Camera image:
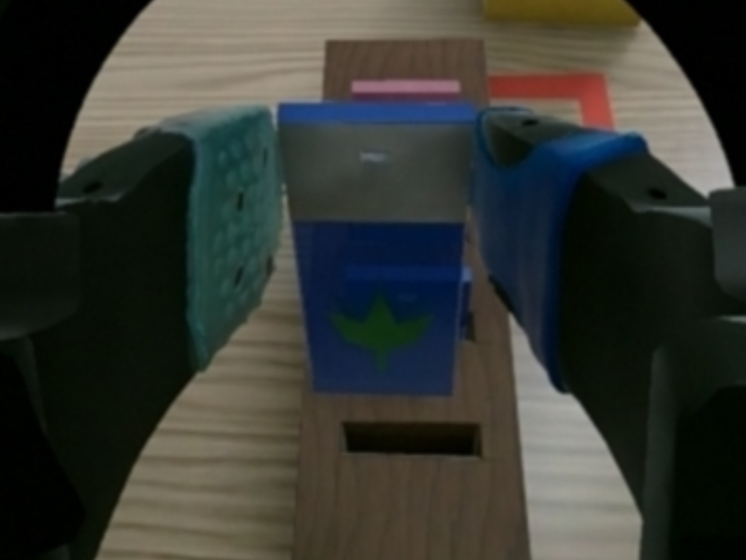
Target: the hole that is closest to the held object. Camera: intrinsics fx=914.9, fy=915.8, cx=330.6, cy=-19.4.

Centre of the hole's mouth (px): (409, 439)
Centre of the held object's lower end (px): (382, 386)
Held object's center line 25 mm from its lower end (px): (380, 315)
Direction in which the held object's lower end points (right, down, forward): [0.05, 0.76, 0.65]
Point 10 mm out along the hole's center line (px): (409, 422)
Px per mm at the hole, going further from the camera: 5.1
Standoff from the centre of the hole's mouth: 30.3 mm
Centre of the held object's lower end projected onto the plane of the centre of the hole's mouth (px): (385, 441)
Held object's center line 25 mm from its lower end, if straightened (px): (379, 330)
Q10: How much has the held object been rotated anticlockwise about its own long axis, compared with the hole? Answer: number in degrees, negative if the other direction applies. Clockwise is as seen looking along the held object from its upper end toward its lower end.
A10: 0
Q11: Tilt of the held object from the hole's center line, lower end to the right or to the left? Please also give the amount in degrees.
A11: Left, 1°
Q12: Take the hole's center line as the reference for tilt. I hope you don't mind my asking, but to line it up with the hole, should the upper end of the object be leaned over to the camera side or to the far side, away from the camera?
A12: Camera side
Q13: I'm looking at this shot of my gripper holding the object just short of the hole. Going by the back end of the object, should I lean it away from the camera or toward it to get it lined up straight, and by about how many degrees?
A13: Toward the camera, 6°
